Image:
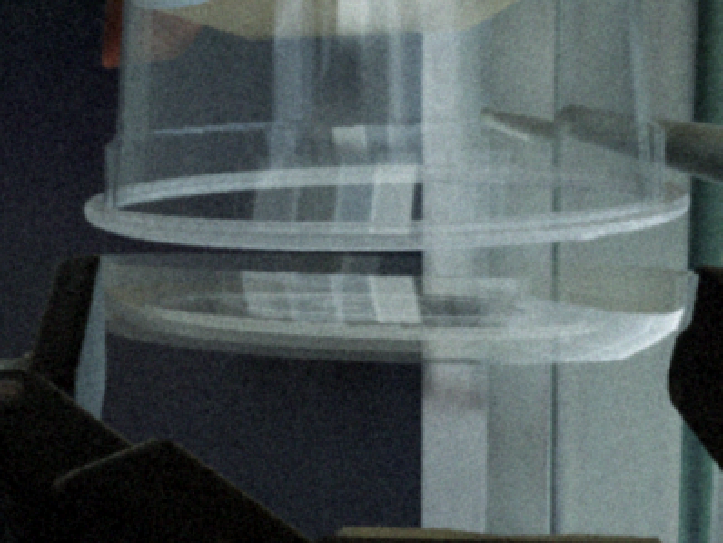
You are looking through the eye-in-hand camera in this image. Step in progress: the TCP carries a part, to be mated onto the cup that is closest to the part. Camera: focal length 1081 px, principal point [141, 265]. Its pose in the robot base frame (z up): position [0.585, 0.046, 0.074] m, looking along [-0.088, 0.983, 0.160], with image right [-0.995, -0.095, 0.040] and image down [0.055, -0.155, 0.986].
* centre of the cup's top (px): [369, 209]
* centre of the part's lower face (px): [369, 262]
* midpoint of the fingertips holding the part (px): [376, 285]
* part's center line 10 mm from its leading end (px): [367, 323]
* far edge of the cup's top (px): [369, 183]
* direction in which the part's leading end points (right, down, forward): [0.02, -1.00, -0.04]
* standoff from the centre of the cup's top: 8.7 mm
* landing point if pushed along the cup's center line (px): [369, 210]
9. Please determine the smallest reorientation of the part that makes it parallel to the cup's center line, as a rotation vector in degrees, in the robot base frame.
[-7, -4, 0]
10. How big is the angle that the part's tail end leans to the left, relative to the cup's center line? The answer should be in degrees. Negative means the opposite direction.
2
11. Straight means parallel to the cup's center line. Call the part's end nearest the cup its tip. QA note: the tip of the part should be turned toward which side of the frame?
Left
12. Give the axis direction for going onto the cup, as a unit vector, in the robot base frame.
[0.00, 0.00, -1.00]
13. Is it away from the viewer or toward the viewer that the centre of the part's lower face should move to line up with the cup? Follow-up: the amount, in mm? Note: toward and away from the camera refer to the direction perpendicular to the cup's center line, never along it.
Can't tell exactly from this view: probably between 5.0 mm toward and 6.0 mm away. A closer look or another angle would help.
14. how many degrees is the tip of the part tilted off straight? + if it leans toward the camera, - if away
-8°
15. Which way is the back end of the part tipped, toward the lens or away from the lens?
Toward the lens
